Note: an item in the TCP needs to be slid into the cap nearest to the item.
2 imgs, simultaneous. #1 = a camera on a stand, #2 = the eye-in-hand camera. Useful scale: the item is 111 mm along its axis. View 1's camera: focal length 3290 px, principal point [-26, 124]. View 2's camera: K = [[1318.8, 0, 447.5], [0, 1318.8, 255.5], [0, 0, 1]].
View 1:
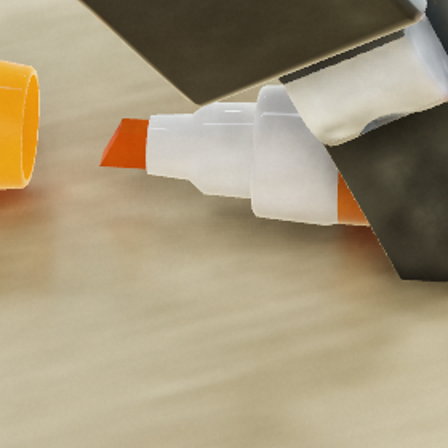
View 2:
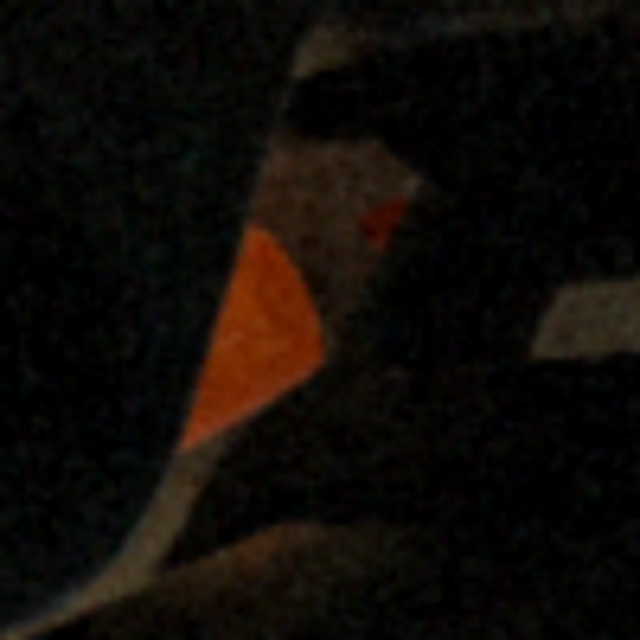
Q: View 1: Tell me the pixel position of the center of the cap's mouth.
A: [30, 127]
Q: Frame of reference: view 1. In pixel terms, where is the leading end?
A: [101, 148]
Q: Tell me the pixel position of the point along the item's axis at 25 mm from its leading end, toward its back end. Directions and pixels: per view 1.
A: [305, 160]
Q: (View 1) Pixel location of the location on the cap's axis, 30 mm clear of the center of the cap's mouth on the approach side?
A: [275, 144]
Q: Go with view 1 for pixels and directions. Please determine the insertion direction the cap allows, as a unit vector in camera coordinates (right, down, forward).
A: [-0.98, -0.07, 0.17]
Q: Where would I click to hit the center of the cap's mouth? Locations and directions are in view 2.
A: [283, 297]
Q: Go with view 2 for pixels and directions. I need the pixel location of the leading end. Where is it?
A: [363, 240]
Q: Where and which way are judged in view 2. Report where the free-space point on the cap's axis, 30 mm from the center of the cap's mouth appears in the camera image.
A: [578, 158]
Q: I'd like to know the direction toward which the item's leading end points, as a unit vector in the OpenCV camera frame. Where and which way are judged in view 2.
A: [-0.89, 0.42, 0.19]
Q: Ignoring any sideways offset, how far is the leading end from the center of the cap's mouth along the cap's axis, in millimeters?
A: 8.7 mm
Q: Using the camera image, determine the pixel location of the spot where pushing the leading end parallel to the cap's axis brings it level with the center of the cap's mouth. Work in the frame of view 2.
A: [282, 278]
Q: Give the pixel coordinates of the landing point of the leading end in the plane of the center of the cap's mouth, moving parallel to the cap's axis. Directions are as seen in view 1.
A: [30, 143]
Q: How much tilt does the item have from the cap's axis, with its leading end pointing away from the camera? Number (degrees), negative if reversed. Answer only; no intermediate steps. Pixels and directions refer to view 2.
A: 1
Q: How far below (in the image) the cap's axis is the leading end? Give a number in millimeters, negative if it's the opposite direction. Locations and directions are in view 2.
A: -1.6
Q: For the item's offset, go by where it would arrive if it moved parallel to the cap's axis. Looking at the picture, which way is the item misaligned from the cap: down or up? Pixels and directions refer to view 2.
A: Up
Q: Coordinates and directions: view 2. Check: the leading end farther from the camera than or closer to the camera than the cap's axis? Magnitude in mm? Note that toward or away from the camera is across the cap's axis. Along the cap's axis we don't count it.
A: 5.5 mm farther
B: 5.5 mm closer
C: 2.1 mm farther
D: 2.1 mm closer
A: C
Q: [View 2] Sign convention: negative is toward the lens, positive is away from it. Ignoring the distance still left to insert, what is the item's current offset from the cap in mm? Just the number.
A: 2.1
